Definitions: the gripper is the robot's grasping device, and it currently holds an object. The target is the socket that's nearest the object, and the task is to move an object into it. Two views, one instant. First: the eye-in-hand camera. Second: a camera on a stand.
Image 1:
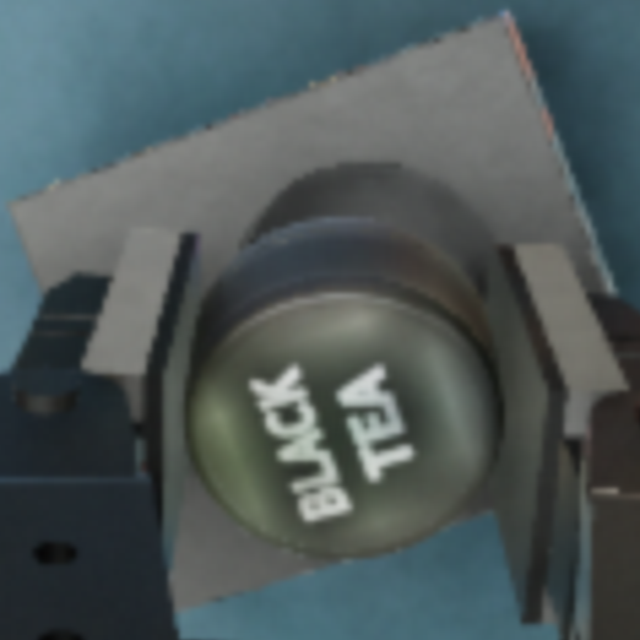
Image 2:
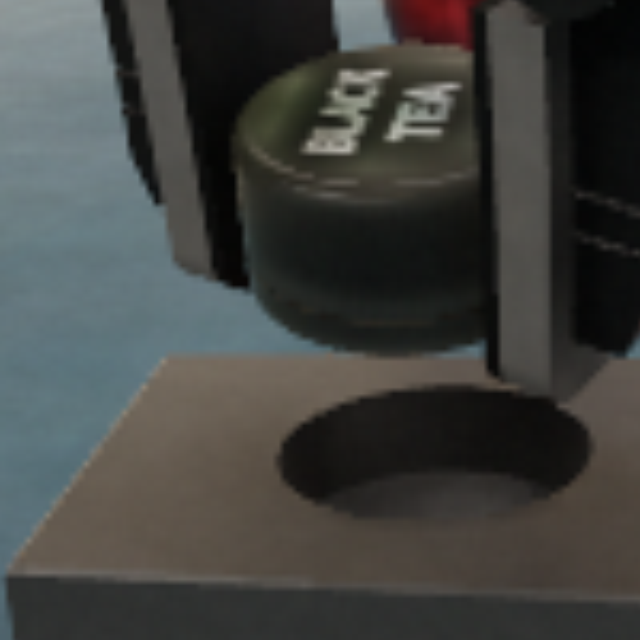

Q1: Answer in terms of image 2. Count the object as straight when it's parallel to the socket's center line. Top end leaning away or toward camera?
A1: toward

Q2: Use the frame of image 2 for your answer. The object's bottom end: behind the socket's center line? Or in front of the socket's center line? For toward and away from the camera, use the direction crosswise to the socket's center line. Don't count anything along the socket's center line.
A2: in front

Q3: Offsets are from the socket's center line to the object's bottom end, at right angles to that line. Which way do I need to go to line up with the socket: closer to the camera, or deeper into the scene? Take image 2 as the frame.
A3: Deeper into the scene.

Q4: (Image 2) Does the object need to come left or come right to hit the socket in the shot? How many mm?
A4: Right, 1.3 mm
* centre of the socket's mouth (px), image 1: [368, 302]
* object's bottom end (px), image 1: [342, 356]
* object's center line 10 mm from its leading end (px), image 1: [343, 401]
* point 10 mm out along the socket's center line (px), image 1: [358, 320]
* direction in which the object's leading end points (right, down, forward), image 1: [-0.01, -0.23, 0.97]
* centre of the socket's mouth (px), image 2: [434, 448]
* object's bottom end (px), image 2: [407, 264]
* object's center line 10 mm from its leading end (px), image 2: [397, 171]
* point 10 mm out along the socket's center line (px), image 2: [428, 353]
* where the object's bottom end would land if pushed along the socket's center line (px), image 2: [421, 454]
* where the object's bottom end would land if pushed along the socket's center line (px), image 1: [363, 317]

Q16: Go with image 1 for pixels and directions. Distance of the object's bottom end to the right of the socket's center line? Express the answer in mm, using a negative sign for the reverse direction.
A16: -0.5
